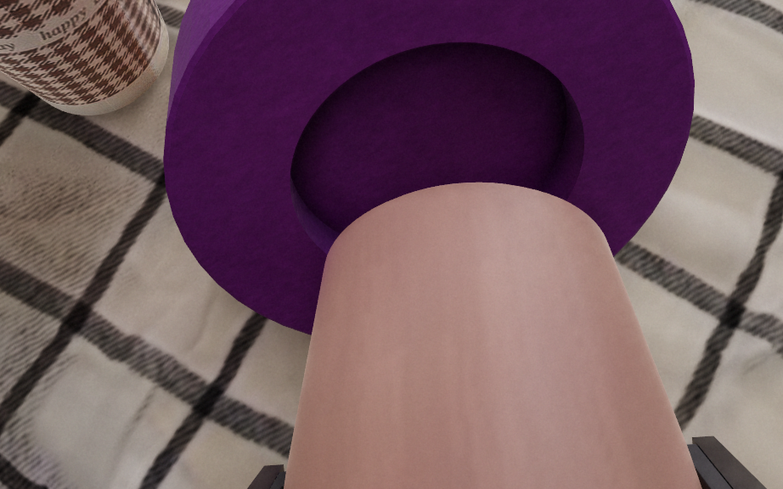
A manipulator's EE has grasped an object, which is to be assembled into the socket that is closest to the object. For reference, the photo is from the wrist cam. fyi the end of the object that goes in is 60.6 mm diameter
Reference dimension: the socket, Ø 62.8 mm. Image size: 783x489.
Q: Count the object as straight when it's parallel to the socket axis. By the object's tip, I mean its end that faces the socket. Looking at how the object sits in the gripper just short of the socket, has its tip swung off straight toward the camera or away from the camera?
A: Its tip has swung 6° toward the camera.
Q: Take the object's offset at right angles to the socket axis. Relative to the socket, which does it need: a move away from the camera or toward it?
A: toward
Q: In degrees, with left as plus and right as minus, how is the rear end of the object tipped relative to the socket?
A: +11°
